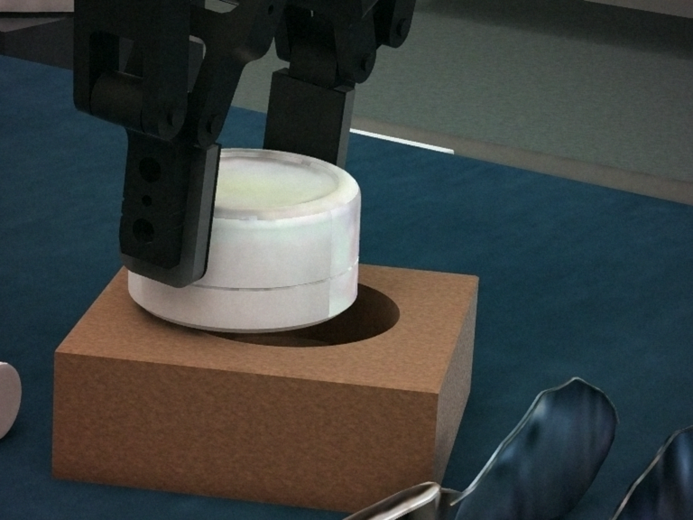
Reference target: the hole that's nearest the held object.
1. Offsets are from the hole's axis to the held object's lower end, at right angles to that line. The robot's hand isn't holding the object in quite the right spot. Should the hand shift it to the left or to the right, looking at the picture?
It should shift it to the right.
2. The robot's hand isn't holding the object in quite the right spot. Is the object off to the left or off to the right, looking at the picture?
It's off to the left.
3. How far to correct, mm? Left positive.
-11.0 mm
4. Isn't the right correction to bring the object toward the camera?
Yes
